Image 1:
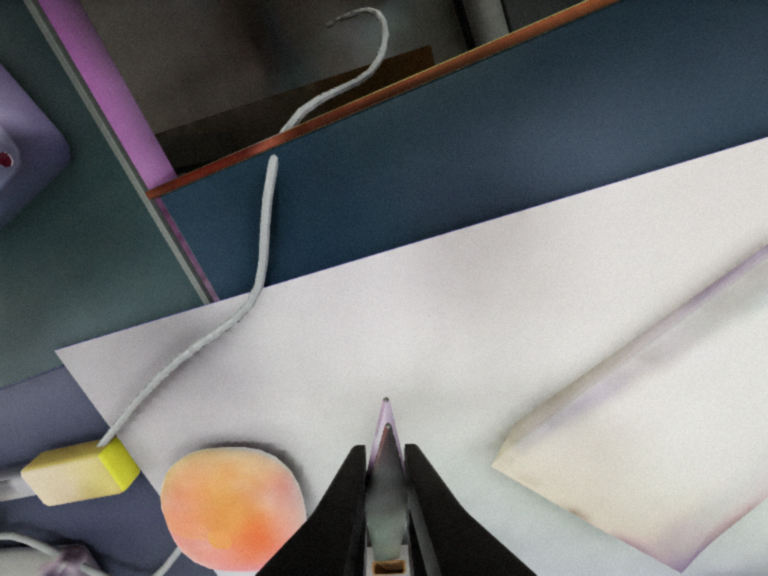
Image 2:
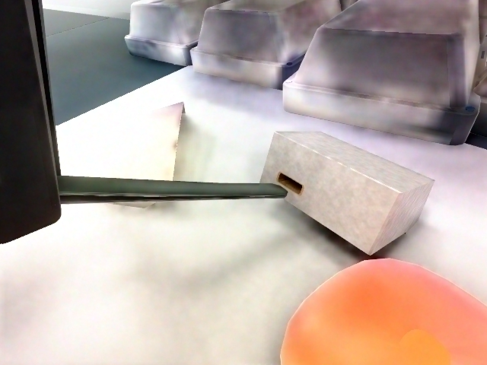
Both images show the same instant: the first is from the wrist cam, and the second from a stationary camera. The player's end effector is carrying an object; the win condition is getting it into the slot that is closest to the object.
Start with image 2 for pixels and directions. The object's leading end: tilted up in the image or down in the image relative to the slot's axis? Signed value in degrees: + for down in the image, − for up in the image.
10
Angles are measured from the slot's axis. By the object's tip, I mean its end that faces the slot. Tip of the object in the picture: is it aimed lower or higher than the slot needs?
lower
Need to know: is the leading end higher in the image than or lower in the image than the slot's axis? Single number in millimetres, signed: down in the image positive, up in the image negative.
2.3
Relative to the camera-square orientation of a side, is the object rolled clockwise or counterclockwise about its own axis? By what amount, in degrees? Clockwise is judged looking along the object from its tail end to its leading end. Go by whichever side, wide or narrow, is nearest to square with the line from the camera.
clockwise, 25°
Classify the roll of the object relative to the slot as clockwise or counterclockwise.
counterclockwise
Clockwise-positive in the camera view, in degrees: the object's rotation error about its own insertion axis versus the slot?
-4°
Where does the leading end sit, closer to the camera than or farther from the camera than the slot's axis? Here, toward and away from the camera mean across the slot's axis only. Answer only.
farther
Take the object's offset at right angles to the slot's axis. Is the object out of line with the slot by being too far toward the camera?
No
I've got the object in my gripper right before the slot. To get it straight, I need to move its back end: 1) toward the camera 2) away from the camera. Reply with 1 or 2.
1
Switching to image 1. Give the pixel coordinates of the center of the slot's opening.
(388, 567)
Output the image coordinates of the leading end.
(386, 557)
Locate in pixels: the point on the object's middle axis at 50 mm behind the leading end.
(386, 527)
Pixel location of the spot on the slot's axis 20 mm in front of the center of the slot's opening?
(374, 557)
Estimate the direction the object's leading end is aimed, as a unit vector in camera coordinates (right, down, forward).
[0.00, 0.66, 0.75]
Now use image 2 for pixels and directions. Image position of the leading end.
(283, 190)
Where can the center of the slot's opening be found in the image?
(289, 183)
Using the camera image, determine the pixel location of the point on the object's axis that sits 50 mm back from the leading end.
(152, 189)
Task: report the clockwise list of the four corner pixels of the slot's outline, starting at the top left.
(280, 172), (302, 185), (299, 194), (277, 181)
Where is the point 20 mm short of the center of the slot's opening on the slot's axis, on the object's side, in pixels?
(254, 190)
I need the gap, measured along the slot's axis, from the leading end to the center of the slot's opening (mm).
3.0 mm
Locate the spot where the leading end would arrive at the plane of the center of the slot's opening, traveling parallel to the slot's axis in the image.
(287, 189)
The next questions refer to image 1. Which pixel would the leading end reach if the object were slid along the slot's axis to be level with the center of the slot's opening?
(388, 559)
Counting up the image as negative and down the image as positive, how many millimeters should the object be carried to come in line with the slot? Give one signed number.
+2.8 mm
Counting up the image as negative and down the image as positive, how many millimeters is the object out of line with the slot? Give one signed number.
-2.8 mm
